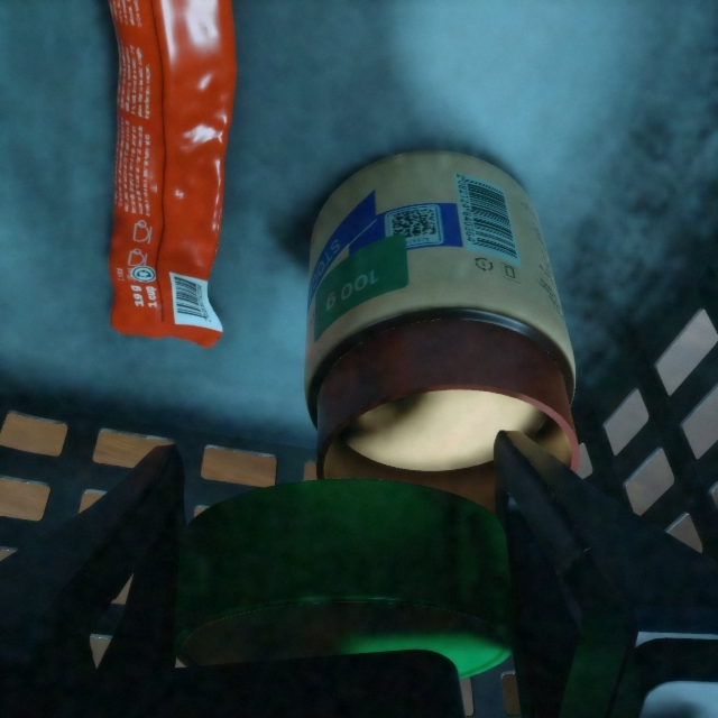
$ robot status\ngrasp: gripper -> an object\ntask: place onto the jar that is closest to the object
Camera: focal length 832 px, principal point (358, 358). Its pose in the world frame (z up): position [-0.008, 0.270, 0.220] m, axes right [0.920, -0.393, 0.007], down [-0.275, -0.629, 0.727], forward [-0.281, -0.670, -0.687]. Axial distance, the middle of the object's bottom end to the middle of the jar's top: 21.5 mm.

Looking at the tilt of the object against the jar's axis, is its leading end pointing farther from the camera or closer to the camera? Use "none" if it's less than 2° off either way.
closer
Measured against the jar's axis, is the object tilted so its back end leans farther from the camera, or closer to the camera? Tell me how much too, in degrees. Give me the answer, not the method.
farther, 9°
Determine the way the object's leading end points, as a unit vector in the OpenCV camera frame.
[-0.02, -0.82, 0.57]
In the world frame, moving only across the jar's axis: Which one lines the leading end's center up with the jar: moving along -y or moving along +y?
-y
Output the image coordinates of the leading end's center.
(344, 549)
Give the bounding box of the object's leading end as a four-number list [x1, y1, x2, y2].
[181, 477, 505, 602]
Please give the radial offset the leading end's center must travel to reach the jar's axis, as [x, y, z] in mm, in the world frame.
[20.0, -11.7, 0.0]
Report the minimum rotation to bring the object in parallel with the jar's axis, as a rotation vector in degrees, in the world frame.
[-8, 3, 0]
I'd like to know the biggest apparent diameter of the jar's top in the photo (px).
262 px
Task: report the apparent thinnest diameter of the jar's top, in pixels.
153 px
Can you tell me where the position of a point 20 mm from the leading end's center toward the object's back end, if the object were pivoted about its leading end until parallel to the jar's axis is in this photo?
(343, 643)
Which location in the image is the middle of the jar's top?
(446, 471)
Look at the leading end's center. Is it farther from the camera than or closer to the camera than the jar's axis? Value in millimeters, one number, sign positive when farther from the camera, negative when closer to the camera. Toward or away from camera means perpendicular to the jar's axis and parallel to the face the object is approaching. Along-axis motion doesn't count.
-4.3
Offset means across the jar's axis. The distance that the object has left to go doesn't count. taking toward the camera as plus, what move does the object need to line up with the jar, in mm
-4.3 mm
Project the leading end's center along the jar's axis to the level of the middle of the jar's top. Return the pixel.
(344, 464)
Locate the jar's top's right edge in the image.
(580, 465)
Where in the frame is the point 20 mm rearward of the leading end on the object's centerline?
(345, 649)
